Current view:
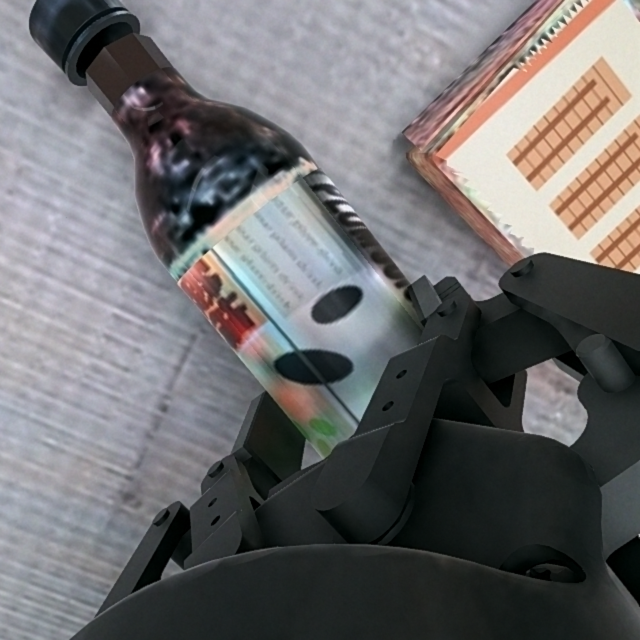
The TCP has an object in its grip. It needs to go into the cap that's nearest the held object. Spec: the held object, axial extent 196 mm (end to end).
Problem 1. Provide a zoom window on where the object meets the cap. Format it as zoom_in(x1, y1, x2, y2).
zoom_in(10, 0, 360, 350)
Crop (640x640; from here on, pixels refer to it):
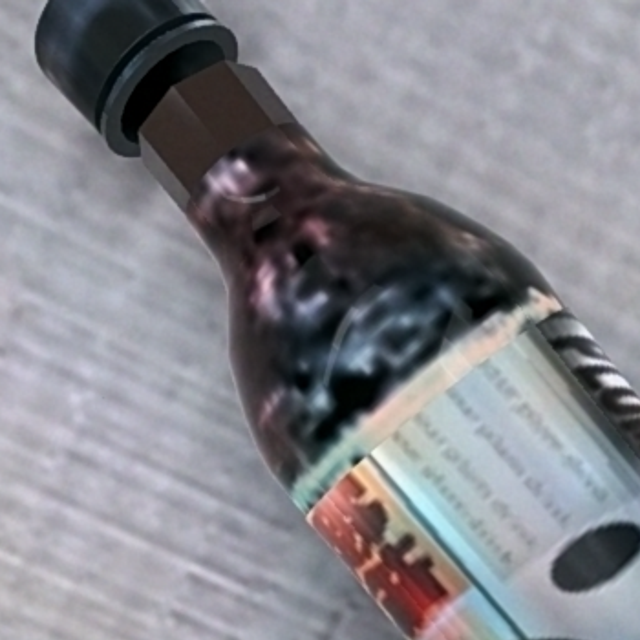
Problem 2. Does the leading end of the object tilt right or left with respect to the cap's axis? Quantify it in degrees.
4 deg right
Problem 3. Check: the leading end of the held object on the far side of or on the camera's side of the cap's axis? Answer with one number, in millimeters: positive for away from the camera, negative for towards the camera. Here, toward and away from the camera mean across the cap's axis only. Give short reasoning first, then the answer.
Leading end at (198, 114), cap at (174, 93)
Gap along the axis ≈ 11.4 mm
Pushed straight in, it lands at (148, 60)
Its miss has a component of 41.5 px towards the camera
Scale that way ≈ 2.89 px/mm
Offset = 41.5 / 2.89 = 14.4 mm
So: -14.4
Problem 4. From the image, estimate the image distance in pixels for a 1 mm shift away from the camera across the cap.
2.7
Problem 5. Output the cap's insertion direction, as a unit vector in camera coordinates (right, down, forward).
[-0.67, -0.72, -0.17]
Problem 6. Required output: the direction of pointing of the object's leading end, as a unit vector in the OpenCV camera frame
[-0.62, -0.77, -0.15]
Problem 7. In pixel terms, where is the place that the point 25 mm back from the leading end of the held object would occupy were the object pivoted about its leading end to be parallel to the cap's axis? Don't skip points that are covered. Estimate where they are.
(304, 229)
